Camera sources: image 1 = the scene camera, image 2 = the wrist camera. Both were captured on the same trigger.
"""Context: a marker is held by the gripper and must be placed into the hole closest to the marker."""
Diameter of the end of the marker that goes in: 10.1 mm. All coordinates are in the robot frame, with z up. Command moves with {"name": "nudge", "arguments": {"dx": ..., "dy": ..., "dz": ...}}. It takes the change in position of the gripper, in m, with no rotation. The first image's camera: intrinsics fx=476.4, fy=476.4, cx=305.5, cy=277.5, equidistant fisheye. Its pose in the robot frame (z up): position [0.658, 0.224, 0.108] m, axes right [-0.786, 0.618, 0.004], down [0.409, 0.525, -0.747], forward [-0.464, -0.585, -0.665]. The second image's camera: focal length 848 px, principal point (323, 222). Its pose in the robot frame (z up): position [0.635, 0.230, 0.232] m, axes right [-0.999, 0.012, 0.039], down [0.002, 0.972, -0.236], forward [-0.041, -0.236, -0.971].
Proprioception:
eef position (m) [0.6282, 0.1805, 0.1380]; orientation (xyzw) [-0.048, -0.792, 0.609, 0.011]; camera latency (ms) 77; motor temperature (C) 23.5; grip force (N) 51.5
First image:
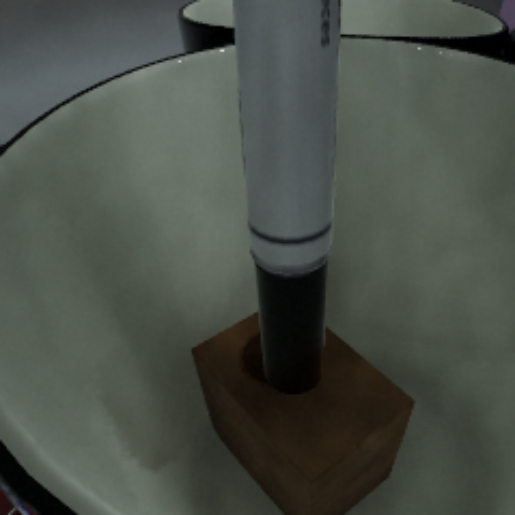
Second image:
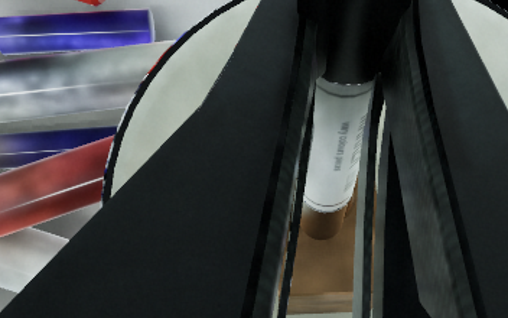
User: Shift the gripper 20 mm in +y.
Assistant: {"name": "nudge", "arguments": {"dx": 0.0000, "dy": 0.0200, "dz": 0.0000}}
